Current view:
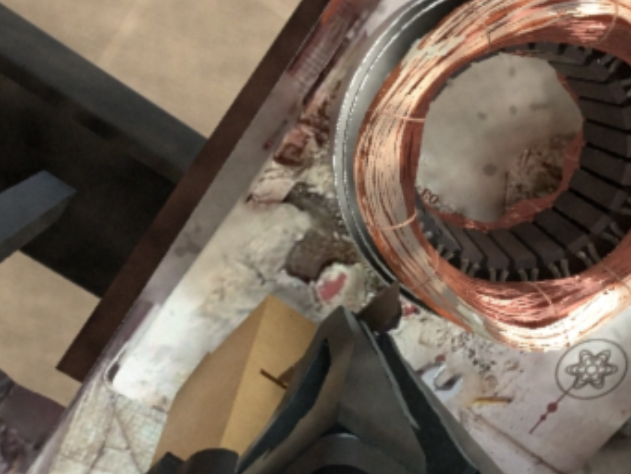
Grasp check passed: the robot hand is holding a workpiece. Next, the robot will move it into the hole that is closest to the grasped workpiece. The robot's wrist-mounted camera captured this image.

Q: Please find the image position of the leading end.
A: [291, 384]

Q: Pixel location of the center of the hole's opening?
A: [274, 380]

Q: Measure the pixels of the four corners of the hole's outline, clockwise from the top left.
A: [260, 368], [289, 386], [288, 391], [259, 373]

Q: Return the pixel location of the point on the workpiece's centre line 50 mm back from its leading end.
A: [378, 309]

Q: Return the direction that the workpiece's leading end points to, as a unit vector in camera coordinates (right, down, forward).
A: [-0.58, 0.69, 0.42]

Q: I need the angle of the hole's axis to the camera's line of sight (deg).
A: 44°

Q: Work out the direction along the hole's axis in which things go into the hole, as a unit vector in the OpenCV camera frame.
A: [-0.59, 0.69, 0.41]

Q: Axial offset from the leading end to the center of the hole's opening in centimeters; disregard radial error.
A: 0.57 cm

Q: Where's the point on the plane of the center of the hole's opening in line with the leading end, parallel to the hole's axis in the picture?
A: [282, 392]

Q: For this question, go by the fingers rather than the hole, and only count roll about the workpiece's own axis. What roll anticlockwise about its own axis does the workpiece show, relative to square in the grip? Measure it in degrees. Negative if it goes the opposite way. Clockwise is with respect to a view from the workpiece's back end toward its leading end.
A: 10

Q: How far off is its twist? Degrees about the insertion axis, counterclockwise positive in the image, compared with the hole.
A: +11

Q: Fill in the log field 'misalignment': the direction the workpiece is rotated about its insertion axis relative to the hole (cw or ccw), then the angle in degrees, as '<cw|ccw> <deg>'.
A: ccw 11

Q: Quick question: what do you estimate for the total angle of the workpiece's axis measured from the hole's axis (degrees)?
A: 1°
